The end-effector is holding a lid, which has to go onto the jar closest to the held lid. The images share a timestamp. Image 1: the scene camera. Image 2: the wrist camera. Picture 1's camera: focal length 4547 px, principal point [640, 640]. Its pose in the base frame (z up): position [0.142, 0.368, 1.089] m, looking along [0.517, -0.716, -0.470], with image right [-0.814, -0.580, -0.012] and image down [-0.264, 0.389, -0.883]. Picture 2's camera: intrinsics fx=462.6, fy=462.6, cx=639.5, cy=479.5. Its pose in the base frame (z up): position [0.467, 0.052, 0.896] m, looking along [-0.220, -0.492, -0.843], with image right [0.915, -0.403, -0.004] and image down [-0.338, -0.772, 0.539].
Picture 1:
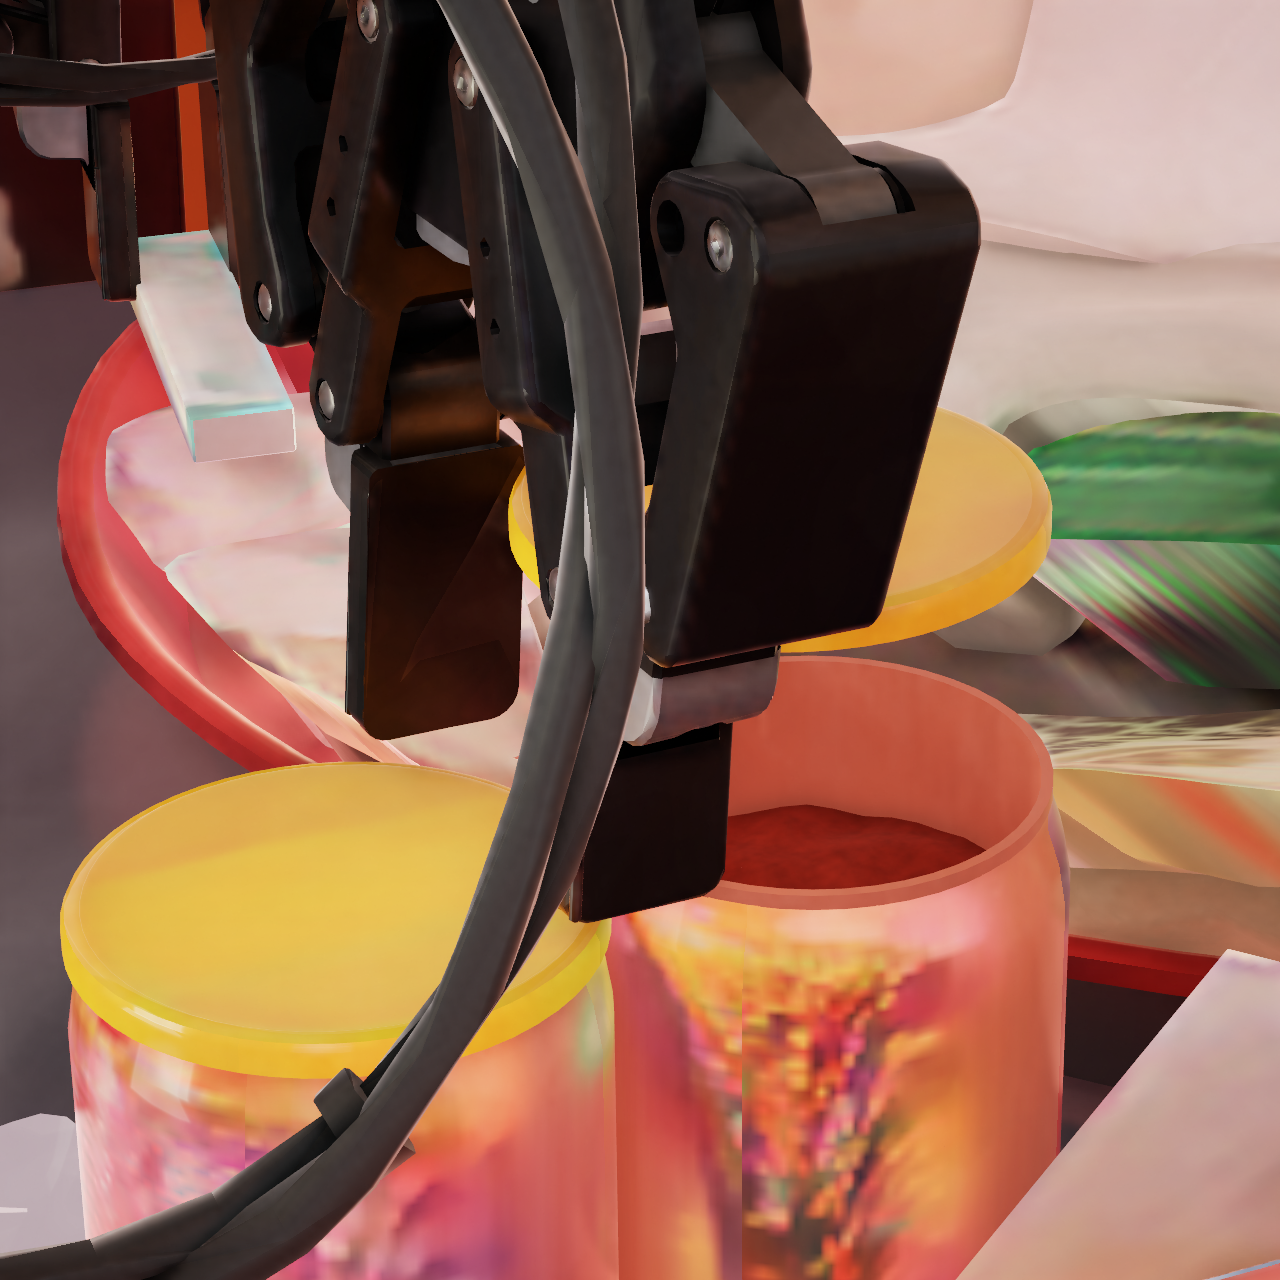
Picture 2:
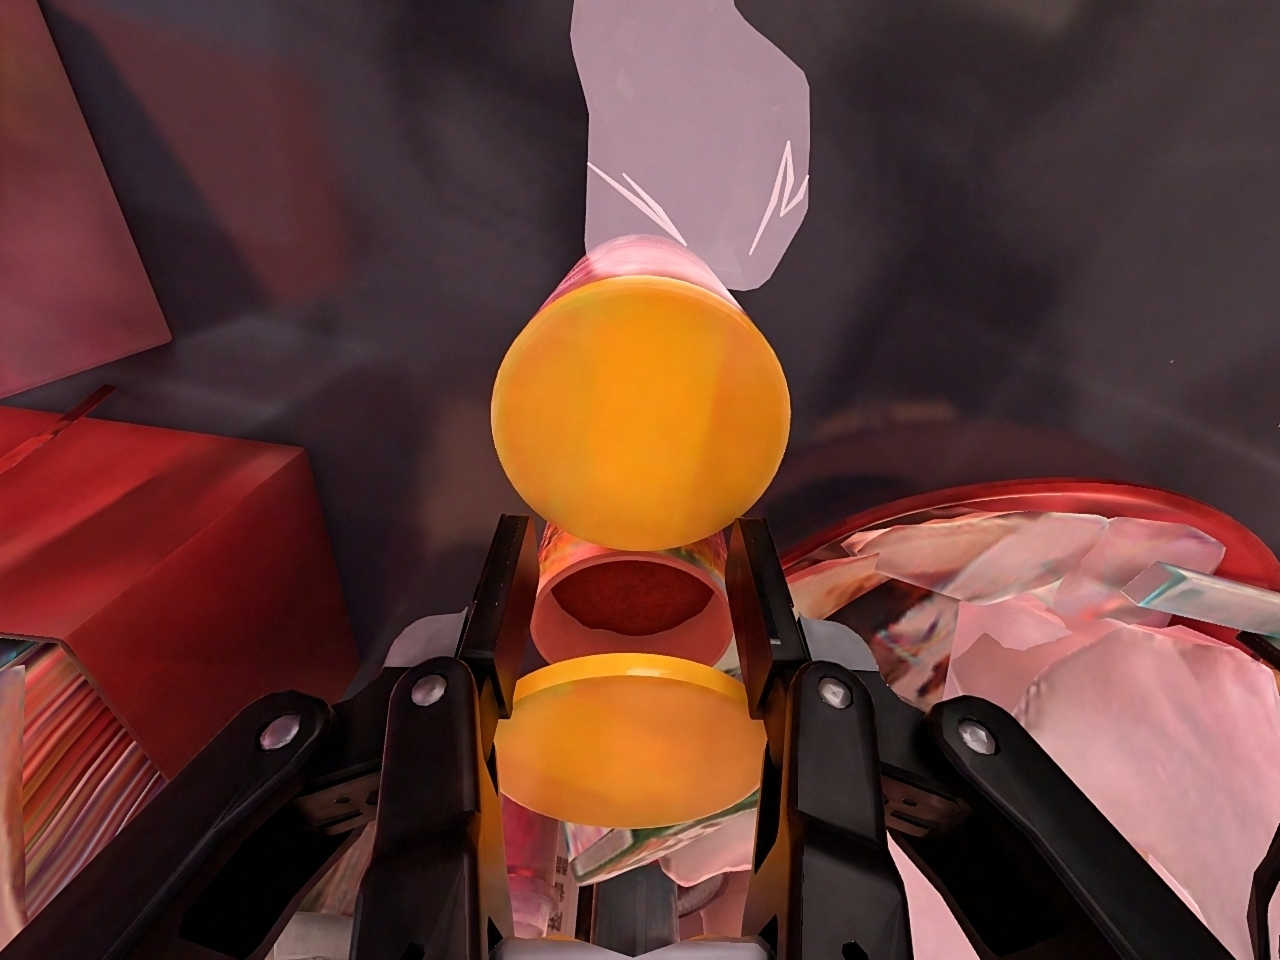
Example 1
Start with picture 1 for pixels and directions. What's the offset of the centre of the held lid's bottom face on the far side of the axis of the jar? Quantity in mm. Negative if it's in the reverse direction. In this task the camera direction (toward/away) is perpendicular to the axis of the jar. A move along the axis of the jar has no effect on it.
-2.8
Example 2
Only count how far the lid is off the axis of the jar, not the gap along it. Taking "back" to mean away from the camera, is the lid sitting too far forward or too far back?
too far forward
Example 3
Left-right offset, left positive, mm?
4.0 mm
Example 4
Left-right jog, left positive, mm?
-4.0 mm
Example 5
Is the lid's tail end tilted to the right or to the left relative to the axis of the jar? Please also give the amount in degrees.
0°
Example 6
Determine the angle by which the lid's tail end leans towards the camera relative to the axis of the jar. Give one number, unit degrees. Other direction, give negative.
-1
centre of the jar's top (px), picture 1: [810, 770]
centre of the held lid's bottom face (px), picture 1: [779, 526]
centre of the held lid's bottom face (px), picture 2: [628, 744]
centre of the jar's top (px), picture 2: [632, 632]
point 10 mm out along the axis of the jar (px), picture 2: [631, 661]
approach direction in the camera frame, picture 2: [0.00, -0.54, 0.84]
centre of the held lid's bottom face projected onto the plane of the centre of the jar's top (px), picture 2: [631, 621]
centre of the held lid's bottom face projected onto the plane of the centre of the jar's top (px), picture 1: [779, 780]
